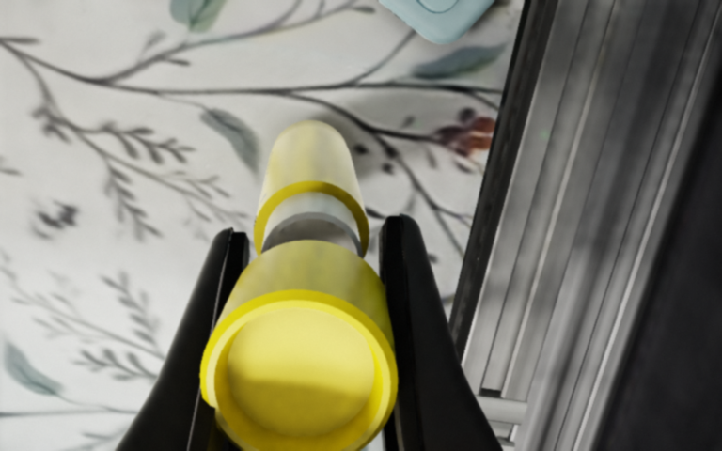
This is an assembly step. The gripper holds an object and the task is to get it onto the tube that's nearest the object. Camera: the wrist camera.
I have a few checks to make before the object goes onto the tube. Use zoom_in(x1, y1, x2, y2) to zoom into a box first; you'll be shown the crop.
zoom_in(150, 140, 450, 440)
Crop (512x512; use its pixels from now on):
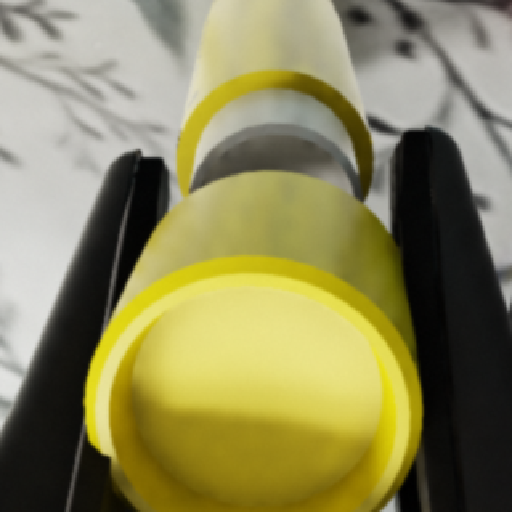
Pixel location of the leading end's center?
(272, 303)
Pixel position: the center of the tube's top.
(276, 209)
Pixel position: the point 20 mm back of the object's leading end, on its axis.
(255, 405)
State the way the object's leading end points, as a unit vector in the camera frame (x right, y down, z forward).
[0.00, -0.27, 0.96]
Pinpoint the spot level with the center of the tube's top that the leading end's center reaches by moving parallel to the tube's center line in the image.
(271, 209)
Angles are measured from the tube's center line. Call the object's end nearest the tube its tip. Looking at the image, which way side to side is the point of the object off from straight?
Right
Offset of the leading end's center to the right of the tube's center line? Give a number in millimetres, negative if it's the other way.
-0.5
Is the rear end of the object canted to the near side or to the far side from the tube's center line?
Near side
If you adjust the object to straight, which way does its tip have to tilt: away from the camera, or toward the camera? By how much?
Toward the camera, 2 degrees
